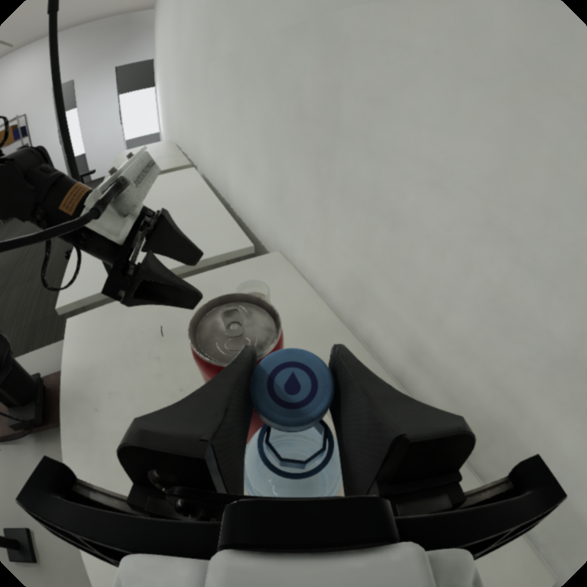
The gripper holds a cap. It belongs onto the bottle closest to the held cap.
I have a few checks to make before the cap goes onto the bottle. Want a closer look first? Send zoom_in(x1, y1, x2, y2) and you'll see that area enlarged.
zoom_in(190, 310, 380, 500)
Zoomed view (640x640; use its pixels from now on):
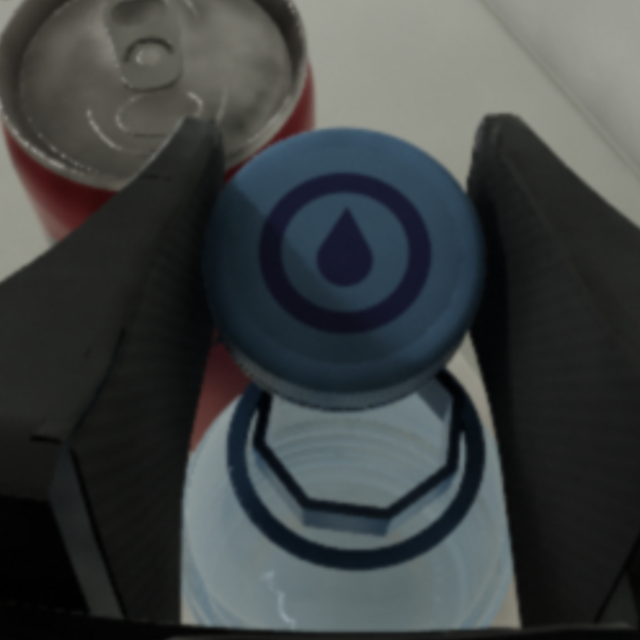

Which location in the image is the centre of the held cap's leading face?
(342, 285)

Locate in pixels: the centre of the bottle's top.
(359, 419)

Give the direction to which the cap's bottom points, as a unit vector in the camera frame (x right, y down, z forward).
[-0.03, 0.60, 0.80]

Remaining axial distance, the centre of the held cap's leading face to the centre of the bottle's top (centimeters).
0.63 cm

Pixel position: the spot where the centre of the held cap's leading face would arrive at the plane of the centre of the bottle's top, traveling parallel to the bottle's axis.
(340, 307)

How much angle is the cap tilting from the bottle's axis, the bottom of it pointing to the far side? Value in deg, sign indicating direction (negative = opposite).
+11

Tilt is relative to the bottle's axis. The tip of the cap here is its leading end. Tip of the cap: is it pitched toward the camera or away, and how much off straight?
Away, 11°

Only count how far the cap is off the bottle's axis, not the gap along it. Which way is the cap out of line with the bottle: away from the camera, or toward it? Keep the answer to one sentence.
It is out of line away from the camera.

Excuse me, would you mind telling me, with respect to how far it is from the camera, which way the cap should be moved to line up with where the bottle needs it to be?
Nearer the camera

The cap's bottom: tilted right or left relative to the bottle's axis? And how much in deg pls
Left, 1°
